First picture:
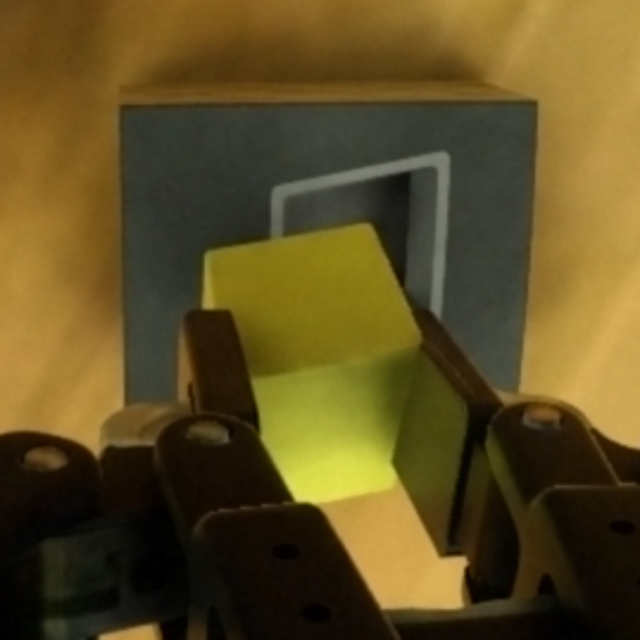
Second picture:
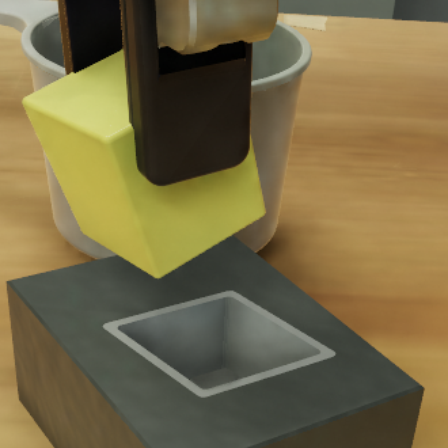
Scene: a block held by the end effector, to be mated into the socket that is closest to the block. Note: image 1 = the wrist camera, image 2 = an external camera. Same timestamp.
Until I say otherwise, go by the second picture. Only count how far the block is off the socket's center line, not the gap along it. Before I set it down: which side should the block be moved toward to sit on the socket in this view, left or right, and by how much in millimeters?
Right, 10.7 millimeters
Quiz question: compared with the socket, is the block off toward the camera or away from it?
Away from it
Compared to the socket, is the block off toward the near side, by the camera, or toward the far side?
Toward the far side, 13.7 mm.
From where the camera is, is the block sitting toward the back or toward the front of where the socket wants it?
back
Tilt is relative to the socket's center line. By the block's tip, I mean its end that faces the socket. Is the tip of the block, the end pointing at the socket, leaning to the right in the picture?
Yes
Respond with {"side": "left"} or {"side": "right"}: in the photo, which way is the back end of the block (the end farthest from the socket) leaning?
{"side": "left"}
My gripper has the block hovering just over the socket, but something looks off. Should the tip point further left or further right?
Further left.
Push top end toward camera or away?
away
